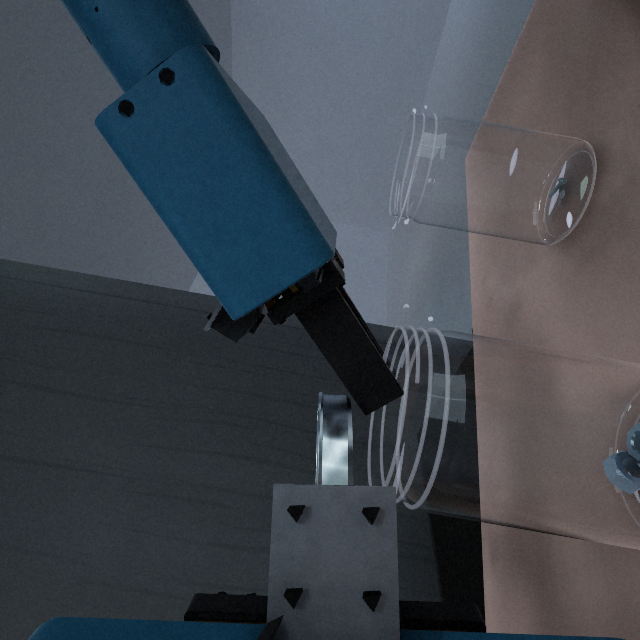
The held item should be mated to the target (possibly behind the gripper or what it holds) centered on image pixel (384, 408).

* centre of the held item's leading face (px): (349, 480)
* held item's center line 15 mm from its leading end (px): (318, 479)
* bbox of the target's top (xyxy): [367, 325, 406, 498]
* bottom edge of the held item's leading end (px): (348, 572)
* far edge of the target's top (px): (371, 412)
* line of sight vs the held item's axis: 88 degrees
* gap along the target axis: 8.9 mm
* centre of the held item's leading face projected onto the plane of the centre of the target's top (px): (367, 483)
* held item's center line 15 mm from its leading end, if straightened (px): (319, 474)
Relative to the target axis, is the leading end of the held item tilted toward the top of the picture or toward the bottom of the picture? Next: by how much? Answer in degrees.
up, 8 degrees
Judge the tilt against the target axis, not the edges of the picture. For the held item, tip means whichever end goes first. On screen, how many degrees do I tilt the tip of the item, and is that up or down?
8°, down
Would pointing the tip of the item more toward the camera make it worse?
Yes
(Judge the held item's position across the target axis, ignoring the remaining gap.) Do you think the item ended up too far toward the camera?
No
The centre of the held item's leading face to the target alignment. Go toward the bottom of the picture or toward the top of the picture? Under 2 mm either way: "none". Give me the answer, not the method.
up
